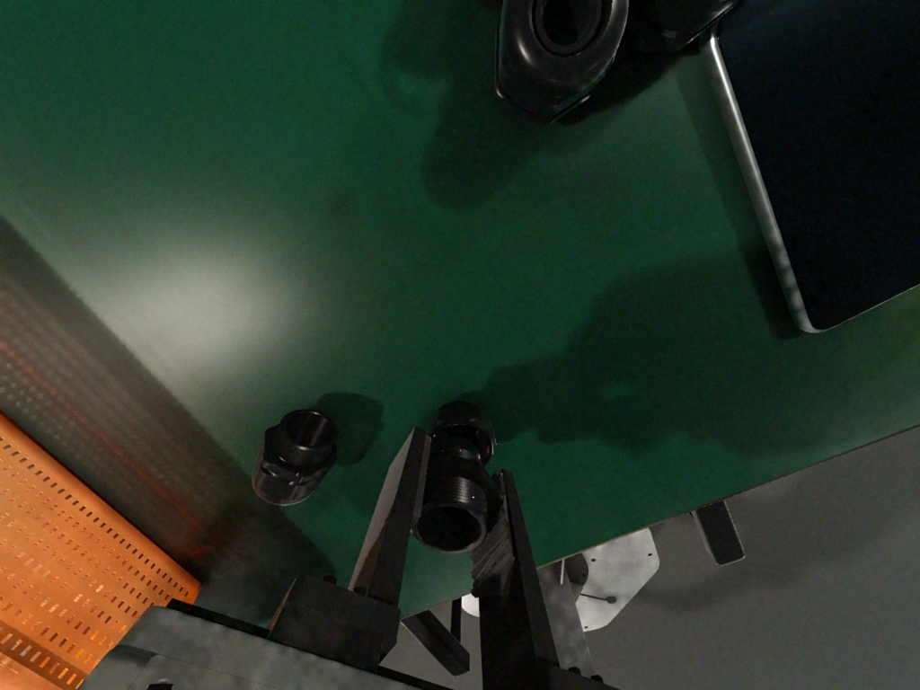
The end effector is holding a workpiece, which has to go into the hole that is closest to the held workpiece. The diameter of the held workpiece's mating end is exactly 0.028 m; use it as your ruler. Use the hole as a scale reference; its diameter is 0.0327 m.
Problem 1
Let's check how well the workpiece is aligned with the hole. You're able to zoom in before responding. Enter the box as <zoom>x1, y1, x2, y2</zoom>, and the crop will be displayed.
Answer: <zoom>340, 370, 520, 550</zoom>
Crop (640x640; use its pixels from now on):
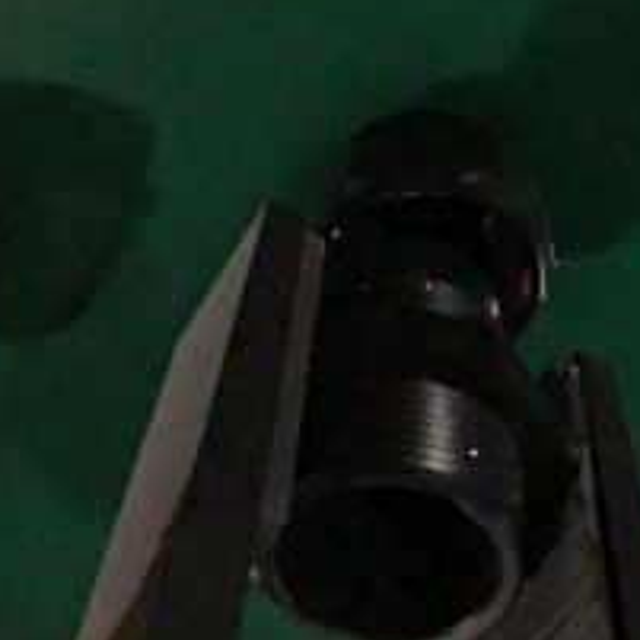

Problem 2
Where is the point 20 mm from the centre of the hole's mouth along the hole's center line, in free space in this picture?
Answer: (421,377)

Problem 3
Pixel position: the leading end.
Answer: (406,288)

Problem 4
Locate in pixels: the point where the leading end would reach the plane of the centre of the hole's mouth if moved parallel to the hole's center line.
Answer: (408,266)

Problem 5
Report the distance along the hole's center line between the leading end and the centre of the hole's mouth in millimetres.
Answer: 5.3 mm

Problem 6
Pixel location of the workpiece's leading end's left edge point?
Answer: (333,284)

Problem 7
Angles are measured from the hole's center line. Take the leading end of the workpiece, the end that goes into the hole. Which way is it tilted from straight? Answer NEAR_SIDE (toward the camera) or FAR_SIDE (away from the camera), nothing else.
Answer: NEAR_SIDE

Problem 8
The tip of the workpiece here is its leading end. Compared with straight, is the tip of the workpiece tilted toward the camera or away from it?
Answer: The tip is tilted 3.6° toward the camera.

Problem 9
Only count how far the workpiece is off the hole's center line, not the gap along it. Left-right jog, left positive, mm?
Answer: -2.9 mm

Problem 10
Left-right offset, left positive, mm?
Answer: 2.9 mm

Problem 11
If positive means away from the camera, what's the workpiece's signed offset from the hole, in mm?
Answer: -3.2 mm

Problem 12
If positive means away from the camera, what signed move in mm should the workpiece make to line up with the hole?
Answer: +3.2 mm

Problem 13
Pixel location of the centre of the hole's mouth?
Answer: (425,284)

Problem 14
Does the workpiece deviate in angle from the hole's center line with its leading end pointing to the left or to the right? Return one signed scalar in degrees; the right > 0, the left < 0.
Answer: 0.3

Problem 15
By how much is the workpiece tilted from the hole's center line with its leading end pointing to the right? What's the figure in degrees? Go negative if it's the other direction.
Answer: 0.3
